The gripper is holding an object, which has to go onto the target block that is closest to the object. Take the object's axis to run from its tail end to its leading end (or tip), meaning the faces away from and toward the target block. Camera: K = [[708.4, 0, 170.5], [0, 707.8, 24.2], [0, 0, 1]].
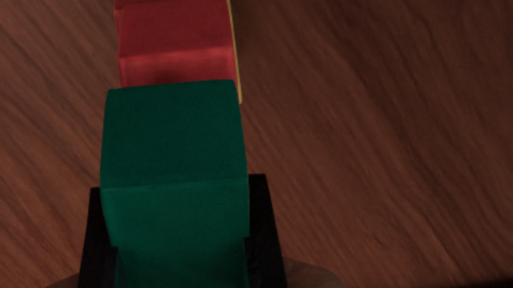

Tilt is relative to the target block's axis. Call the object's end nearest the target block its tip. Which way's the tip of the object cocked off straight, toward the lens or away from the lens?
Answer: Toward
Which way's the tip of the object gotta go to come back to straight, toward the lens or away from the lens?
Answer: Away
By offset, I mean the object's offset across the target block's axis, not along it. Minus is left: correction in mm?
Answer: 1.8 mm
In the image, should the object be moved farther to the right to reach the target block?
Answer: Yes
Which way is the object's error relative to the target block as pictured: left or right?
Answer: Left
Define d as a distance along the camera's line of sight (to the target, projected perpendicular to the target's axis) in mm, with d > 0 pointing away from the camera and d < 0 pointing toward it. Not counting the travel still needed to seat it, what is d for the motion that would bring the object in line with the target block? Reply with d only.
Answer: 2.0
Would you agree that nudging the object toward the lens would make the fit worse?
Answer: Yes
